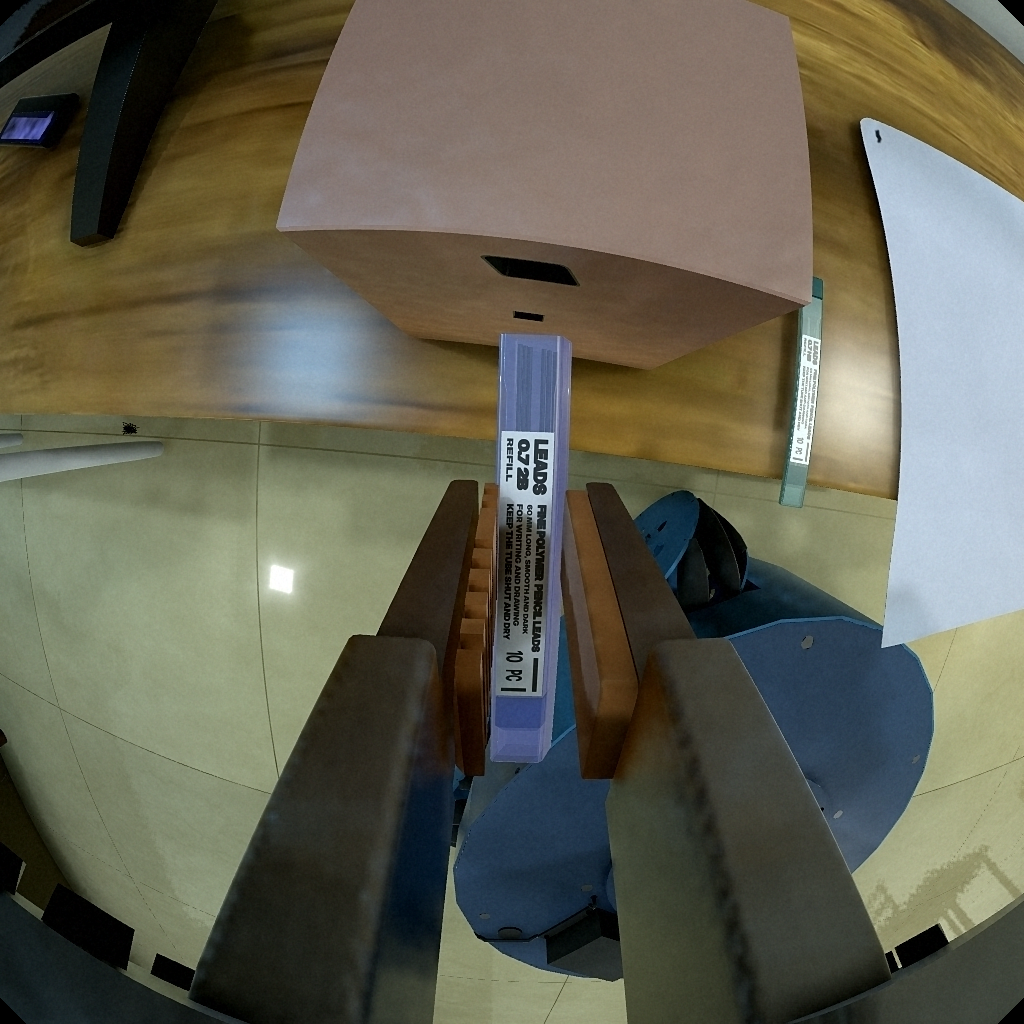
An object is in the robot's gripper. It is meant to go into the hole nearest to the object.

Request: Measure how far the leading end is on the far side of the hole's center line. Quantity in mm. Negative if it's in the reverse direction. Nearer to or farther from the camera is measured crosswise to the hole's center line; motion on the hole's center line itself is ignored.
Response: +2.0

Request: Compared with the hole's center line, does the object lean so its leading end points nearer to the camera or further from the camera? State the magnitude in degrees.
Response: 1° further

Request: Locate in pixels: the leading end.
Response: (536, 337)

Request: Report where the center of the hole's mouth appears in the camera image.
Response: (532, 270)

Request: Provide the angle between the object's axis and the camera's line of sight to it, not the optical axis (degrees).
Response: 78

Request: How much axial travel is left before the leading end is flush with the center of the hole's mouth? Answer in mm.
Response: 9.5 mm

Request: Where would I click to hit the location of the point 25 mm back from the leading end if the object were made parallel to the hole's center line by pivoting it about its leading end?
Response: (513, 506)

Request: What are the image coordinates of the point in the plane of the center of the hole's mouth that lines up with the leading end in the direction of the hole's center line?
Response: (545, 276)
